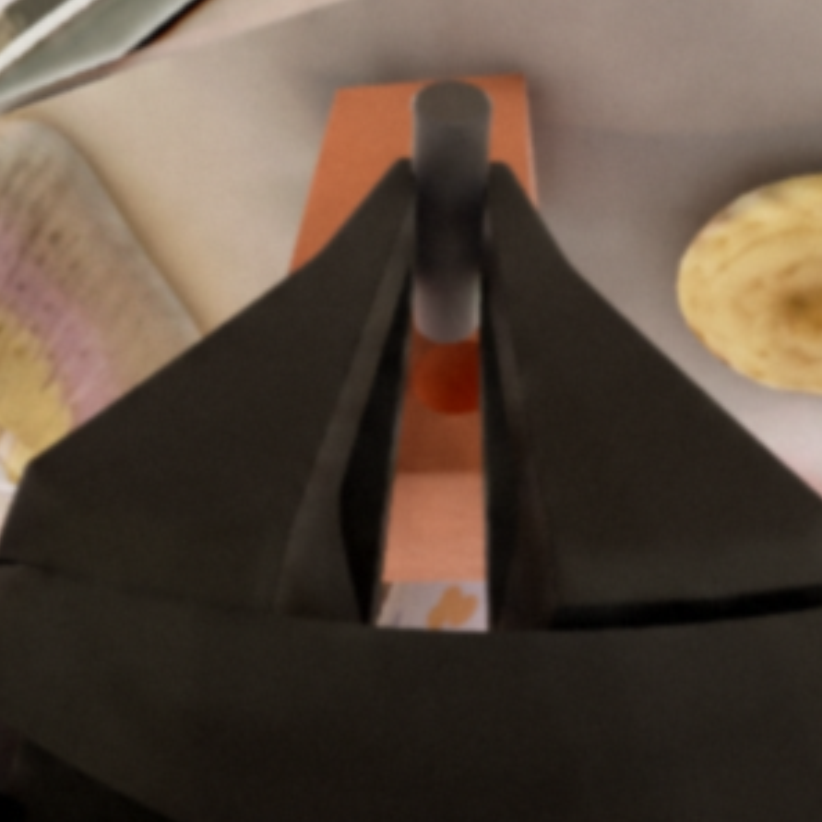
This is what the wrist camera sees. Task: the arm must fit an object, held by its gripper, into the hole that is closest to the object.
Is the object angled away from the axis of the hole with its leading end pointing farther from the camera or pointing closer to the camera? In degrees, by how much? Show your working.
If it were straight, the object would be seen about 40° from end-on
It's seen about 38° from end-on
Its back end leans 40 - 38 = 2° closer to the camera, so its leading end points farther from the camera
Answer: 2 degrees farther
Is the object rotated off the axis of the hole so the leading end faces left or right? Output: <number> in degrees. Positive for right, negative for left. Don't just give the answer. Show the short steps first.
Leading end at (446, 323)
30 mm back along its center line: (449, 186)
If it were straight, that would be at (415, 184)
The difference has a component of 33.1 px right
At about 7.39 px/mm, that's 33.1 / 7.39 = 4.5 mm
Its back end leans asin(4.5 / 30) = 9° that way, so its leading end points left
Answer: -9
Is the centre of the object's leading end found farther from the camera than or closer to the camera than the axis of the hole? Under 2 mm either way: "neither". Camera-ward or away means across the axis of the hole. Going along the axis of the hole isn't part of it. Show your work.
Leading end at (446, 323), hole at (459, 376)
Gap along the axis ≈ 9.0 mm
Pushed straight in, it lands at (454, 357)
Its miss has a component of 19.6 px farther from the camera
Scale that way ≈ 4.73 px/mm
Offset = 19.6 / 4.73 = 4.1 mm
Answer: farther
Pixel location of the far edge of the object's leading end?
(441, 299)
